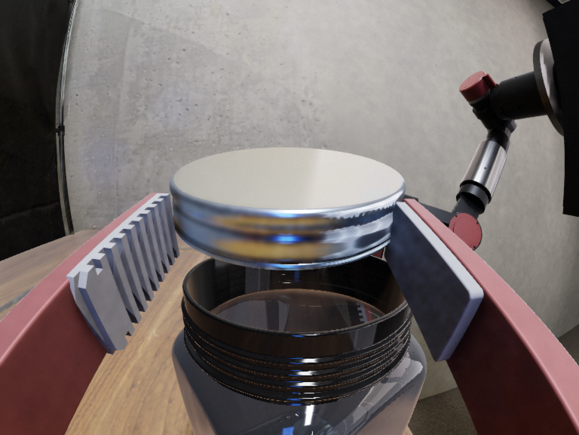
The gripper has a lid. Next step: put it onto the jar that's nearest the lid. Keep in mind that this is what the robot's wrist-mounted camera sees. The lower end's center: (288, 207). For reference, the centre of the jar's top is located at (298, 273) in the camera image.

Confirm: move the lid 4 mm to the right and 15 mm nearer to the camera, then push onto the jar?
Not yet. Swing the lid's top 16° further from the camera, pivoting on its lower end. Then make that move, and guide it straight on.
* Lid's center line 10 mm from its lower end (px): (289, 181)
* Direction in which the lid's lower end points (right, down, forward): [-0.01, 0.91, 0.41]
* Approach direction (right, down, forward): [-0.01, 0.99, 0.15]
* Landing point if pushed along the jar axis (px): (288, 260)
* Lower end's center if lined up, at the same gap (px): (299, 212)
